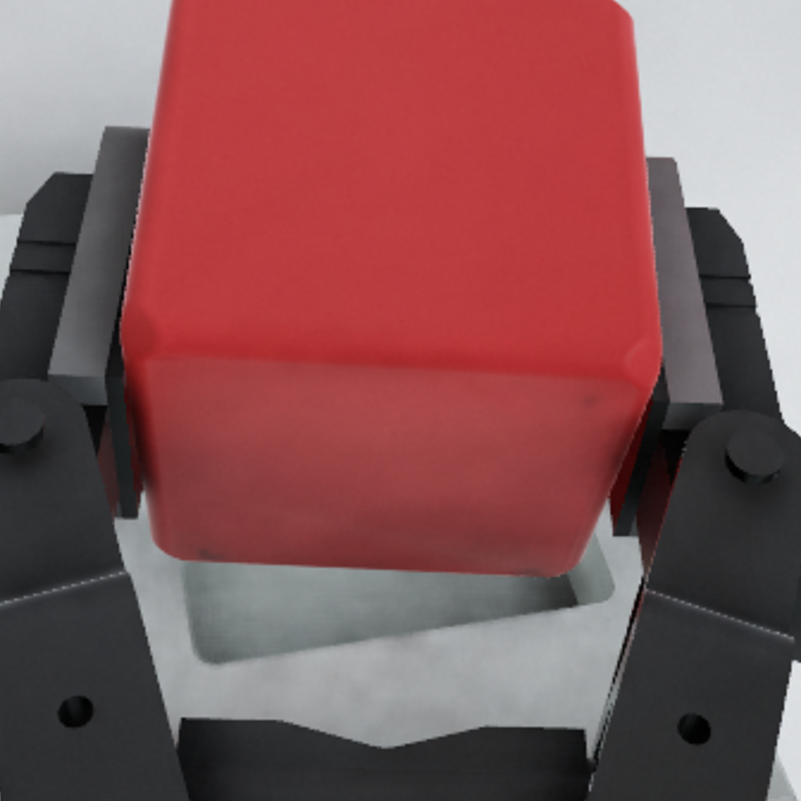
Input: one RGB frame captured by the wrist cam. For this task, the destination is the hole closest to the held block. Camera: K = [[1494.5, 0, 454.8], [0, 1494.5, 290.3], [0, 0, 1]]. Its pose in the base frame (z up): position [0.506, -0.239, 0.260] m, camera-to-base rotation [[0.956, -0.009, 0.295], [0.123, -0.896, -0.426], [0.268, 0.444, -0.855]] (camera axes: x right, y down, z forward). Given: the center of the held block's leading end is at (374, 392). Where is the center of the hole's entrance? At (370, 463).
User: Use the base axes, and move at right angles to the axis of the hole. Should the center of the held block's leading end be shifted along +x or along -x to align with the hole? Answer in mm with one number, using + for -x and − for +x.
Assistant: -1.5
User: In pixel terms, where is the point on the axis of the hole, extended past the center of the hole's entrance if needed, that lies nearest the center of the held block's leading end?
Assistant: (380, 368)
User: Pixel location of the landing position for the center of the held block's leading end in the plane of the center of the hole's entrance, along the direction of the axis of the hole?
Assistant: (364, 486)
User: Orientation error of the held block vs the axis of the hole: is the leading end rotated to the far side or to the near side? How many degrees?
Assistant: far side, 11.1°
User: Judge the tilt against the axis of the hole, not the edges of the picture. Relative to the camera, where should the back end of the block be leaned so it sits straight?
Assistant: Away from the camera
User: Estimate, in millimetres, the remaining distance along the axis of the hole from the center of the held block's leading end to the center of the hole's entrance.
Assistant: 18.5 mm
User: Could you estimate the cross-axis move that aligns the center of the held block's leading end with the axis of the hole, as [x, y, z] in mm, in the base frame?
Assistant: [1.5, 1.3, -3.5]
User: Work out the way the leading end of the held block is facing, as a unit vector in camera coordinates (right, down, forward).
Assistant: [-0.10, 0.56, 0.82]
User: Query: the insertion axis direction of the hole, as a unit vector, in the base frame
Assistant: [0.09, -0.94, -0.31]
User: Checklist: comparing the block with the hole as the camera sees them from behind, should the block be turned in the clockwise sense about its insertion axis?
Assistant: No
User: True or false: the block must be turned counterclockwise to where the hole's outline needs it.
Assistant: True
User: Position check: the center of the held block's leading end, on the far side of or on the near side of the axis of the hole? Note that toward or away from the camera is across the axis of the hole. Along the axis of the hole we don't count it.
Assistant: near side
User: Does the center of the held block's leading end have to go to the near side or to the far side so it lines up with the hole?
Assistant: far side
